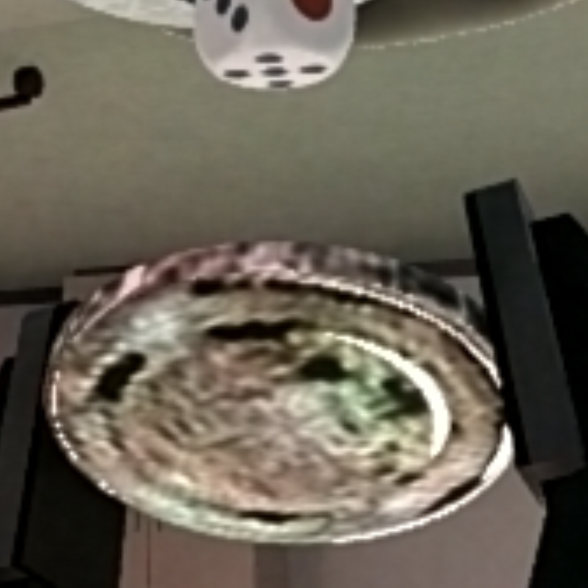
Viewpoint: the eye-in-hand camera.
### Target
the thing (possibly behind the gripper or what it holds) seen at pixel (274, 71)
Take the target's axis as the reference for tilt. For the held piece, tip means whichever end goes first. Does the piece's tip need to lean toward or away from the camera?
It needs to lean toward the camera.

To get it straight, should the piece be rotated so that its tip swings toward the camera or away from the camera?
Toward the camera

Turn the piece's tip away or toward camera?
toward

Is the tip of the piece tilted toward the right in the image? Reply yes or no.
yes

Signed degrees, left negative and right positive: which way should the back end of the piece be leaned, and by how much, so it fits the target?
+2°
